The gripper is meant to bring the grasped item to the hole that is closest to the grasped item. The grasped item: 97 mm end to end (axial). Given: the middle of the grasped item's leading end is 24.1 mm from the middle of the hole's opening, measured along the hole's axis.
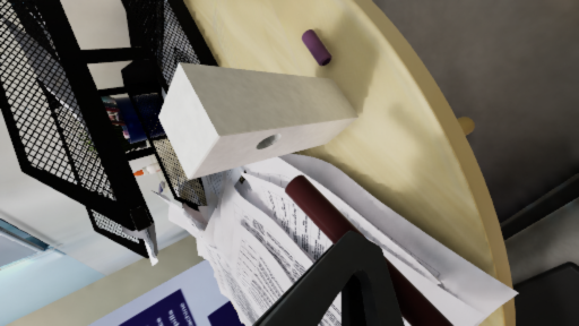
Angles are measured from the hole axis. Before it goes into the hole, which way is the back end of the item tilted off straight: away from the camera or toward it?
The back end is tilted 5° toward the camera.

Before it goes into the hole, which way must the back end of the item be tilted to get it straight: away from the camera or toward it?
The back end must be tilted 5° away from the camera.

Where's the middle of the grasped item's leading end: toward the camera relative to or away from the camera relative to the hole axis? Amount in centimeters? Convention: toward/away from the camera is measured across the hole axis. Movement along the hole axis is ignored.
Toward, 0.69 cm

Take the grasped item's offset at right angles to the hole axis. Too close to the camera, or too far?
Too close.
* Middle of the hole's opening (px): [268, 141]
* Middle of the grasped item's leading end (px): [292, 181]
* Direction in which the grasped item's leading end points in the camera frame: [-0.68, -0.68, 0.27]
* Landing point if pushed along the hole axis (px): [266, 137]
